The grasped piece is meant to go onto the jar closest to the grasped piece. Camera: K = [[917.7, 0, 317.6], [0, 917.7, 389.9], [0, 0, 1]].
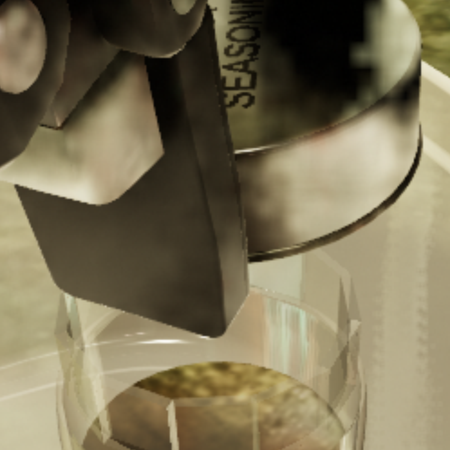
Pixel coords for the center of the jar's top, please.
(209, 300)
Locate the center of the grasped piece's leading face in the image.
(242, 147)
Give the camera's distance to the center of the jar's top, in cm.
11.5 cm
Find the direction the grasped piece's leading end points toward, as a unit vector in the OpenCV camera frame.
[0.06, 0.64, 0.77]
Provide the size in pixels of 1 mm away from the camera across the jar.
4.9
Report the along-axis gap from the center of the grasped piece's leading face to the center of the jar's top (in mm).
14 mm
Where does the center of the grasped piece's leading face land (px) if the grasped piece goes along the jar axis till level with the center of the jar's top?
(244, 239)
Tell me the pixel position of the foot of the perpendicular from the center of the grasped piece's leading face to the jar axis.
(205, 205)
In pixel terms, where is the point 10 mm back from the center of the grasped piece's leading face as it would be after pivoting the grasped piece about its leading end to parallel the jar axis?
(241, 70)
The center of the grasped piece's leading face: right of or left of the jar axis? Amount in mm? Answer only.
right, 5 mm
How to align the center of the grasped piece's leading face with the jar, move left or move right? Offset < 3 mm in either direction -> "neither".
left
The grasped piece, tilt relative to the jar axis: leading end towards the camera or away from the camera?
away
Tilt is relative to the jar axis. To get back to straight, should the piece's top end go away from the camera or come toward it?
Away
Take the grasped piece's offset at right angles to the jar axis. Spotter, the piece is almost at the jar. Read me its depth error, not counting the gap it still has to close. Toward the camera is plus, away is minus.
-13 mm
